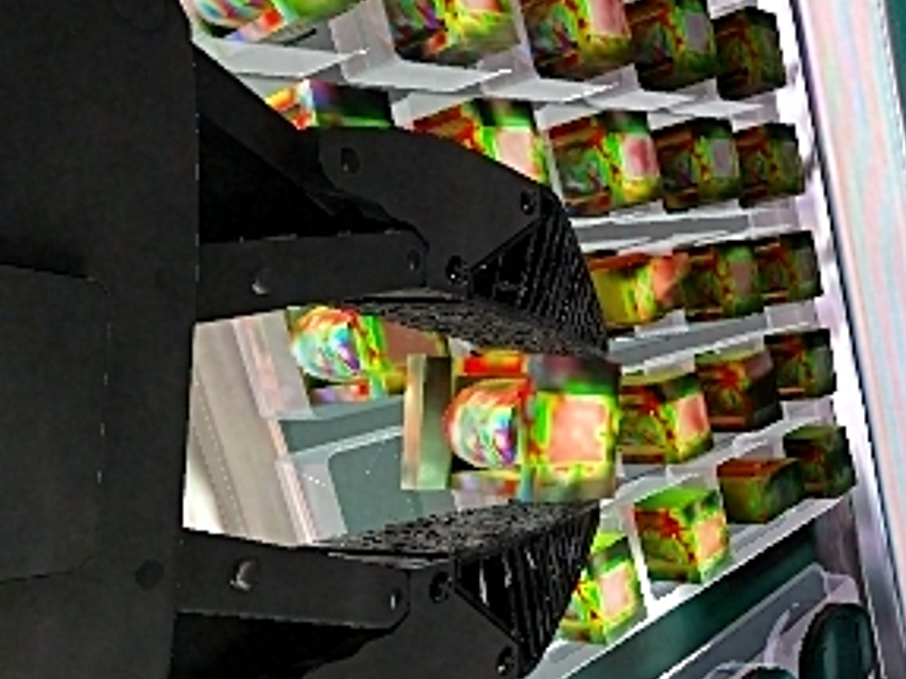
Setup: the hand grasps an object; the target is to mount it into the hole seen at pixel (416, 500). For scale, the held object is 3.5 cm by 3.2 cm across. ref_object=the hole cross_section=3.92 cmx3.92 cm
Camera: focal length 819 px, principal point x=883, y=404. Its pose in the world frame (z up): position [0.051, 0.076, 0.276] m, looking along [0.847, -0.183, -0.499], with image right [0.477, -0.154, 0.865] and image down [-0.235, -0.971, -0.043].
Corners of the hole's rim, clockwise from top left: x=323, y=453, x=462, y=416, x=493, y=539, x=364, y=594
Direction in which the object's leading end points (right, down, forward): [-0.80, -0.02, 0.61]
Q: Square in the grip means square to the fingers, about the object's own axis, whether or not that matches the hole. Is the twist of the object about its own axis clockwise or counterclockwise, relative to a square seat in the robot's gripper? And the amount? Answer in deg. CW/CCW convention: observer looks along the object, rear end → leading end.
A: 0°
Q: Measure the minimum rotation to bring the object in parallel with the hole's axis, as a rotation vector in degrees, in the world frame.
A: [-2, 8, 0]
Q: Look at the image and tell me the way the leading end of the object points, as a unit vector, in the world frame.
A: [0.14, 0.03, -0.99]
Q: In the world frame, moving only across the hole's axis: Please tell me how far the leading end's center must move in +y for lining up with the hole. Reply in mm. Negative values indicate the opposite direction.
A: -22.7
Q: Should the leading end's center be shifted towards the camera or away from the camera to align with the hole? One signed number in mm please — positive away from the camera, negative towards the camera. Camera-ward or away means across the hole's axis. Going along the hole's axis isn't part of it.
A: 8.2
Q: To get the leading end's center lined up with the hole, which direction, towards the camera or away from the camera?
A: Away
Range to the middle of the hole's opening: 27.7 cm
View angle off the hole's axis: 30°
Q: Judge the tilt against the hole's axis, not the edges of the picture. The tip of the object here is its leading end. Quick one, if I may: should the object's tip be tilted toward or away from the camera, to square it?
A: Toward
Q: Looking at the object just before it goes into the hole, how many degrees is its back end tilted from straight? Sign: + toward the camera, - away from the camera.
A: +7°
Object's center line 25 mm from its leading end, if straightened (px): x=529, y=419
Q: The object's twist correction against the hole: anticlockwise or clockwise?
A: The twist correction is anticlockwise.
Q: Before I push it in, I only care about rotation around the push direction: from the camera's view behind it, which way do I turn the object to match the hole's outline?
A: Counterclockwise
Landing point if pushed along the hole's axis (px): x=389, y=426
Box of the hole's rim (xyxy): [323, 416, 493, 594]
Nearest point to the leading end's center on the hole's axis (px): x=494, y=502
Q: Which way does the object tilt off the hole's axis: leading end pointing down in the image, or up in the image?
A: Up
